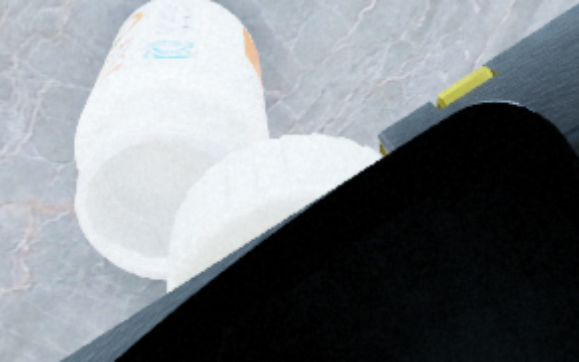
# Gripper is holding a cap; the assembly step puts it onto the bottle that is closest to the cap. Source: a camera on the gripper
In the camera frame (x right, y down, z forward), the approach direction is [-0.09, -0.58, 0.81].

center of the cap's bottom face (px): [298, 248]
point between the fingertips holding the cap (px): [317, 276]
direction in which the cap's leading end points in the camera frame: [-0.10, -0.58, 0.81]
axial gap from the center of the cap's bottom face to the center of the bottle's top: 23.5 mm
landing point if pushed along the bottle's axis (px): [286, 176]
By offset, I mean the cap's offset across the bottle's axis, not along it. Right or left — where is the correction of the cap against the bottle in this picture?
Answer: Left
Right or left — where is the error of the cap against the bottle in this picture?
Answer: Right
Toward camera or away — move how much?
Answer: 8.0 mm away from the camera.
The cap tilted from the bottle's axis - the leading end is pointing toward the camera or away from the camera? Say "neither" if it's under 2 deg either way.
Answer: neither
